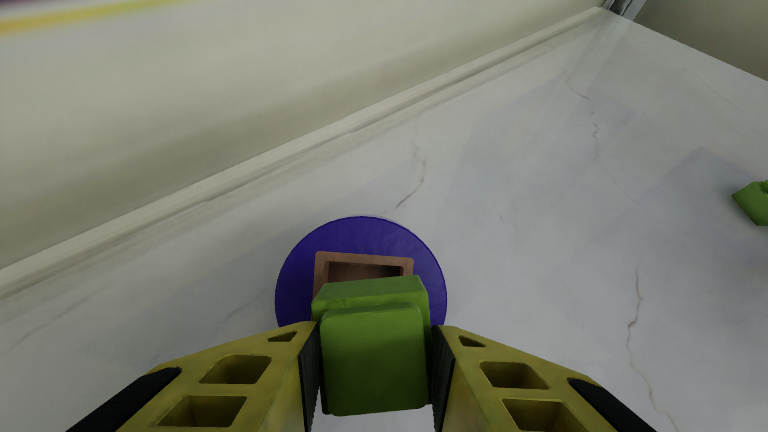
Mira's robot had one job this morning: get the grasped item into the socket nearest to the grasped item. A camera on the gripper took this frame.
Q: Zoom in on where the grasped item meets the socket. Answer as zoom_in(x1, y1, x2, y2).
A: zoom_in(310, 230, 500, 420)
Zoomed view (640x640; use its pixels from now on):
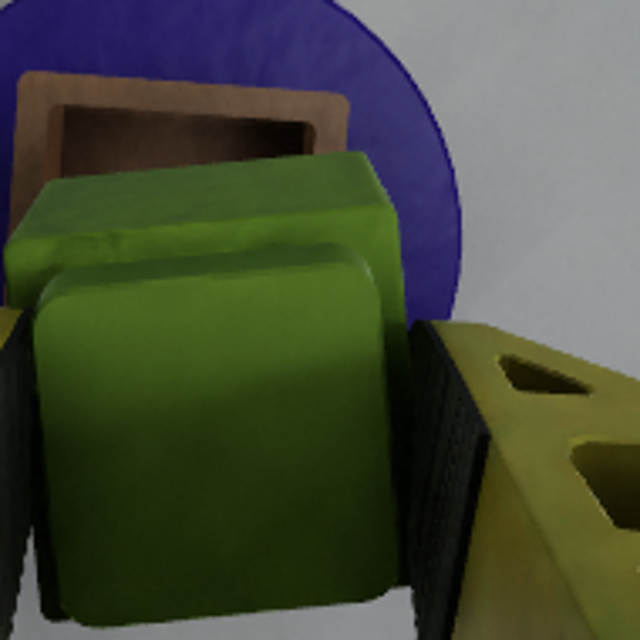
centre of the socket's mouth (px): (173, 244)
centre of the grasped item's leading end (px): (220, 322)
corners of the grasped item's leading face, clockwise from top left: (42, 179), (367, 148), (394, 463), (75, 495)
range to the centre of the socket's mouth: 13.9 cm
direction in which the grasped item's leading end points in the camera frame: [-0.02, -0.05, 1.00]
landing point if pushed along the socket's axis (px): (220, 230)
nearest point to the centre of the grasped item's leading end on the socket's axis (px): (159, 340)
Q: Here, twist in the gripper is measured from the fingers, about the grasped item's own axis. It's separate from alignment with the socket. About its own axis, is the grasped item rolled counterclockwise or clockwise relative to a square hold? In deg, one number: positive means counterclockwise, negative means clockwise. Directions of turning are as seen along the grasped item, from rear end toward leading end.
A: 8
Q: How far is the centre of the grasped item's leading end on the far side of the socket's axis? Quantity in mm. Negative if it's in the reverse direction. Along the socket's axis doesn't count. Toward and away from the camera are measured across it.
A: -2.2
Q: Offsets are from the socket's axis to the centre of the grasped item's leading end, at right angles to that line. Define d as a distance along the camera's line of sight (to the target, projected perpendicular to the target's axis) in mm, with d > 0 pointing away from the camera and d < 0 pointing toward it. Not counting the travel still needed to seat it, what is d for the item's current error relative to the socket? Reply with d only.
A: -2.2
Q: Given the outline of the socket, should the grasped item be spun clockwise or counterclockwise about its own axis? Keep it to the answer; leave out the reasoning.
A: clockwise
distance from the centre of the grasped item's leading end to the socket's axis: 6.2 mm
